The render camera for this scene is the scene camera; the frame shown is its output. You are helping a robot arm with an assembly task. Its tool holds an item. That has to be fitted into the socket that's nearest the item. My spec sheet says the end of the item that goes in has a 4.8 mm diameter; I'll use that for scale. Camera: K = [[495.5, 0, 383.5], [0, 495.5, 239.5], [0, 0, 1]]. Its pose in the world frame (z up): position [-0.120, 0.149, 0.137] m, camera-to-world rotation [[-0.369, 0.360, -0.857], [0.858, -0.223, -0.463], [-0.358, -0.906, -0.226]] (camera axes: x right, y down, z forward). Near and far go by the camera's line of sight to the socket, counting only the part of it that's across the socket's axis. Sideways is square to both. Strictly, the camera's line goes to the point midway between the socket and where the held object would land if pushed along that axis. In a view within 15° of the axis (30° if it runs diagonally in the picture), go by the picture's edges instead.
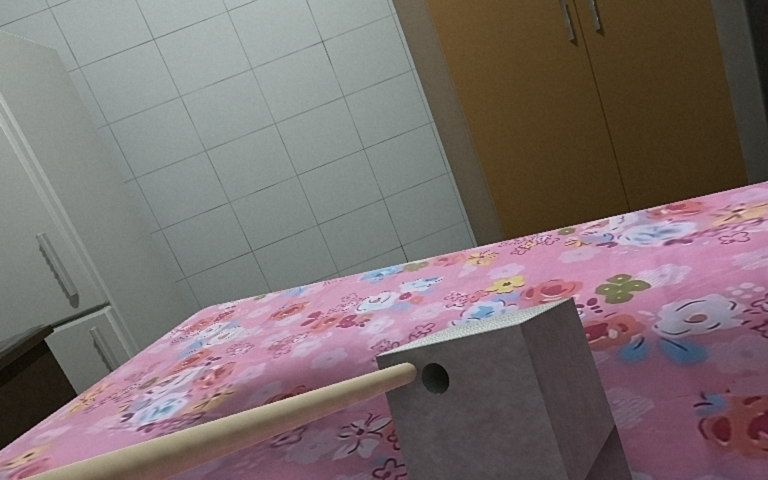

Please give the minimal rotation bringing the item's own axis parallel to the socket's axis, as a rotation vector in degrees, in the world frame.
[0, 4, 0]

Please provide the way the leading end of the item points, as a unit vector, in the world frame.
[-0.90, 0.12, -0.42]

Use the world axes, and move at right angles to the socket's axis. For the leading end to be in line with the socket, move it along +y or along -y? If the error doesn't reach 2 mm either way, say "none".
+y

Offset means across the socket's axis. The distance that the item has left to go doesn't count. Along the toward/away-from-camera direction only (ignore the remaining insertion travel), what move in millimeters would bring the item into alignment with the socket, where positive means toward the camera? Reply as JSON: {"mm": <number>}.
{"mm": 4}

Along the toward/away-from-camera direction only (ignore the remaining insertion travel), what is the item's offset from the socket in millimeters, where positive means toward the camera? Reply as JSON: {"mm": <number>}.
{"mm": -4}

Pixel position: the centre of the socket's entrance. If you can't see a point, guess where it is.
[435, 378]

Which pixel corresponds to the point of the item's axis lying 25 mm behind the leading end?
[341, 395]

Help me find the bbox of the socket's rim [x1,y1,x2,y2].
[421, 362, 449, 394]

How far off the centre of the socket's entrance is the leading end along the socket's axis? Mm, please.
2 mm

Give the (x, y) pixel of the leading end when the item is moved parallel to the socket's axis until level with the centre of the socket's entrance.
[414, 369]

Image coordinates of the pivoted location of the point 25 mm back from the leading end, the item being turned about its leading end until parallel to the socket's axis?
[343, 403]

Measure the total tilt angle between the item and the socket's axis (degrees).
4°
